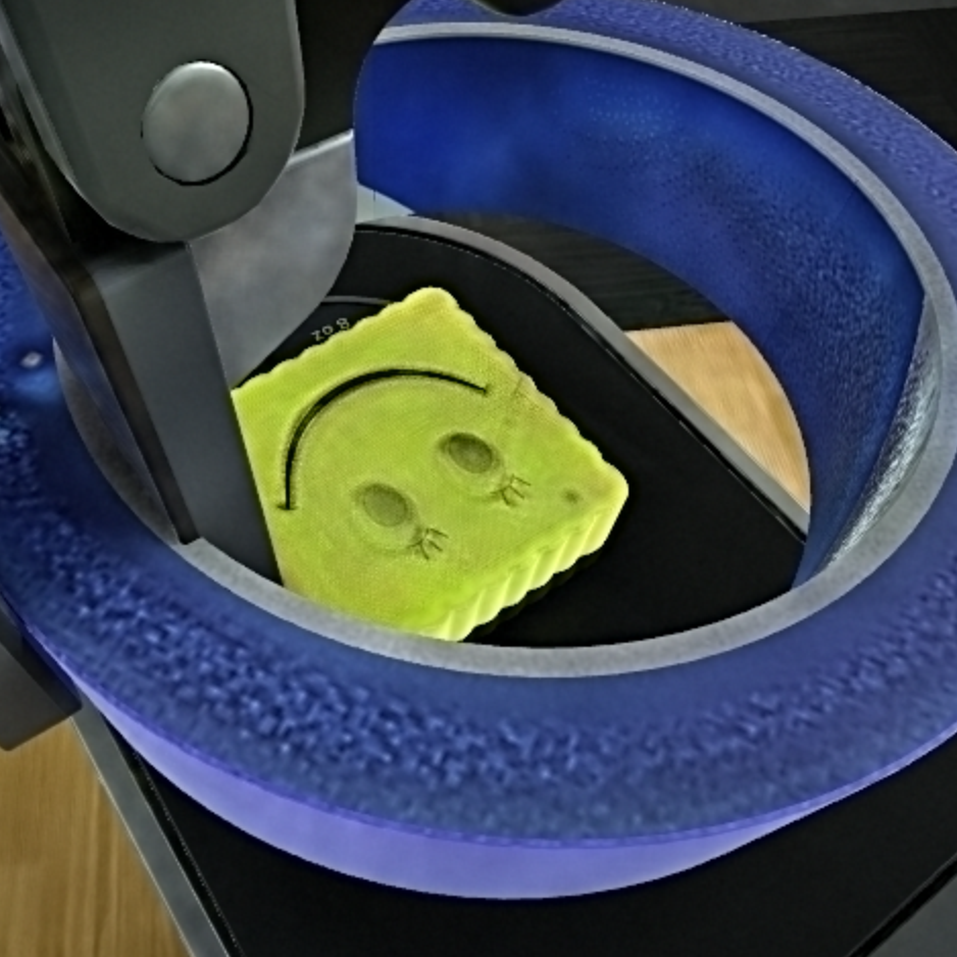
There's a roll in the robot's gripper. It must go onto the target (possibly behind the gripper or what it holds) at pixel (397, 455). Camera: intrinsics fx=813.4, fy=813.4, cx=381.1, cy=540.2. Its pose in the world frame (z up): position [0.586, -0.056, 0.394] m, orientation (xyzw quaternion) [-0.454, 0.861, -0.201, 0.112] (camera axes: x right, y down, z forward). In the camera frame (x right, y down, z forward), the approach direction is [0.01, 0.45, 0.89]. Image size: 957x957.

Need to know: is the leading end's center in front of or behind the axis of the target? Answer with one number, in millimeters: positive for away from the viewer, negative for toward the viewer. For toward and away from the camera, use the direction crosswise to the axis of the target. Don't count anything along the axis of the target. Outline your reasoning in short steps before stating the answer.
Leading end at [473, 426], target at [397, 455]
Gap along the axis ≈ 22.1 mm
Pushed straight on, it lands at [459, 515]
Its miss has a component of 54.7 px toward the viewer
Scale that way ≈ 5.94 px/mm
Offset = 54.7 / 5.94 = 9.2 mm
Final answer: -9.2
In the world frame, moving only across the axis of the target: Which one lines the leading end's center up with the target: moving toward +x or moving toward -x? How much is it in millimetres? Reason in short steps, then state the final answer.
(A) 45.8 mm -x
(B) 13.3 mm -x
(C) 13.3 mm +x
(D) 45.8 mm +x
Move to the right ≈ -9.7 mm, along [-0.64, -0.77, 0.00]
Move away from the viewer ≈ 9.2 mm, along [0.77, -0.64, 0.00]
x: -9.7 × -0.64 + 9.2 × 0.77 = 13.3 mm
Final answer: C
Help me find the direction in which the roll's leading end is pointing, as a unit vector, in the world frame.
[-0.05, 0.05, -1.00]
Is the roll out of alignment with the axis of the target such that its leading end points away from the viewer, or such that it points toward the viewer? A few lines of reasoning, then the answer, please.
If it were straight, the roll would be seen about 35° from end-on
It's seen about 39° from end-on
Its rear end leans 39 - 35 = 4° away from the viewer, so its leading end points toward the viewer
Final answer: toward
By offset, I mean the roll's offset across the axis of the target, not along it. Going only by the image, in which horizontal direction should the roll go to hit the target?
Leftward
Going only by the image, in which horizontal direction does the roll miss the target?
Rightward
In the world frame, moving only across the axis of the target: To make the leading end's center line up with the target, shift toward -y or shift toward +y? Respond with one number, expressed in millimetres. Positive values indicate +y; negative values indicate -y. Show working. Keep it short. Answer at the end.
Move to the right ≈ -9.7 mm, along [-0.64, -0.77, 0.00]
Move away from the viewer ≈ 9.2 mm, along [0.77, -0.64, 0.00]
y: -9.7 × -0.77 + 9.2 × -0.64 = 1.6 mm
Final answer: 1.6
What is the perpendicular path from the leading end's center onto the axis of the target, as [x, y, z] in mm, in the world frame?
[13.3, 1.5, 0.0]
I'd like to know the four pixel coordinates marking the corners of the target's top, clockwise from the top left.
[163, 420], [437, 276], [643, 491], [345, 688]
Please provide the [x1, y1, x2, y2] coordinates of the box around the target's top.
[163, 276, 643, 688]
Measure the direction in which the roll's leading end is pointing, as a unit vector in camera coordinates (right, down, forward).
[-0.01, 0.51, 0.86]
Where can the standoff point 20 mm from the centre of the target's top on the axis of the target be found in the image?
[398, 369]
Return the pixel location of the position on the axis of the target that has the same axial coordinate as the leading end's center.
[398, 358]
